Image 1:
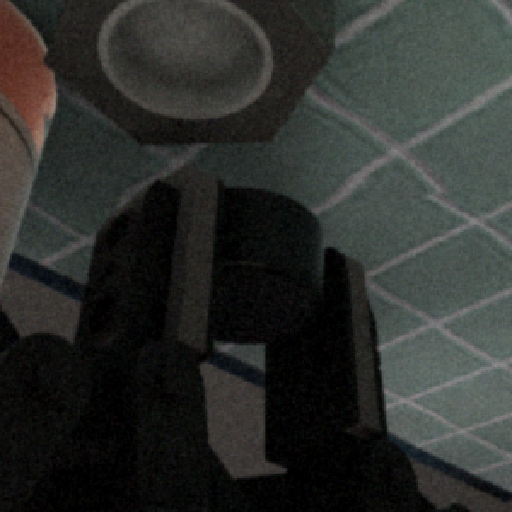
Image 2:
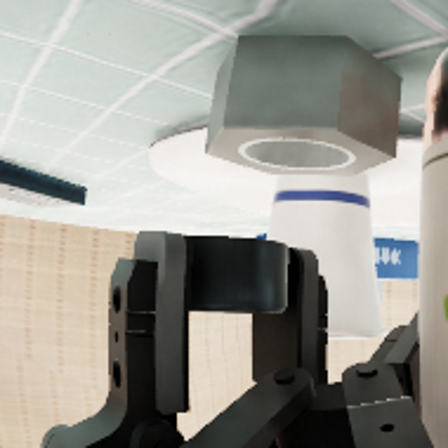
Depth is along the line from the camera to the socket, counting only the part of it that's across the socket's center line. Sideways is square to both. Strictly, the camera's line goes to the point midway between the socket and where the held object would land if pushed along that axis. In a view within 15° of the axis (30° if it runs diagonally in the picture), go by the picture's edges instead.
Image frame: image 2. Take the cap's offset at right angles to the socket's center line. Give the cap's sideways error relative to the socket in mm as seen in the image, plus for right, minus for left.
-17.0 mm
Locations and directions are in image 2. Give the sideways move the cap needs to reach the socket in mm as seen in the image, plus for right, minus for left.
+17.0 mm
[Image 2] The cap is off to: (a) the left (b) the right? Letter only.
a
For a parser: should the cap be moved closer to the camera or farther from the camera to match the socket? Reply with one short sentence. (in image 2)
It should be moved farther from the camera.
